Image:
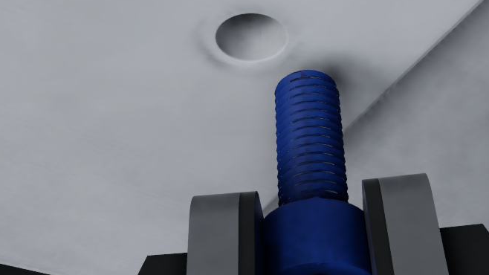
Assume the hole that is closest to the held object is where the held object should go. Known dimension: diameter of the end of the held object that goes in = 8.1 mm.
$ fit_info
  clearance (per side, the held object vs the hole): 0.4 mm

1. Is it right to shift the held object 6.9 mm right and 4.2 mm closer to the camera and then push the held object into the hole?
Not yet. That move goes the wrong way. Shift the held object 6.9 mm left and 4.2 mm closer to the camera. Then slide it straight in.
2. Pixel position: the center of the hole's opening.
[251, 38]
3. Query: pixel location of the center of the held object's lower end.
[306, 90]
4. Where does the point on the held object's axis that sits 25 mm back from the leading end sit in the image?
[317, 266]
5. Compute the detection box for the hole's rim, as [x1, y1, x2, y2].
[216, 14, 286, 61]
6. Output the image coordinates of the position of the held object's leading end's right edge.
[338, 89]
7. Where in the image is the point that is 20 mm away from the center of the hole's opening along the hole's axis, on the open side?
[250, 169]
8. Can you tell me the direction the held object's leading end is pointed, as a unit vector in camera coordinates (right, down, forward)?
[-0.03, -0.76, 0.65]
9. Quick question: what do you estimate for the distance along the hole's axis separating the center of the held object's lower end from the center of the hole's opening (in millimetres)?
5.4 mm
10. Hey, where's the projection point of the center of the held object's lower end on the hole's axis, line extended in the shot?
[251, 71]
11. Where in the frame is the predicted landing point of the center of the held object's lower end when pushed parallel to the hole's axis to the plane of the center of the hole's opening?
[305, 59]
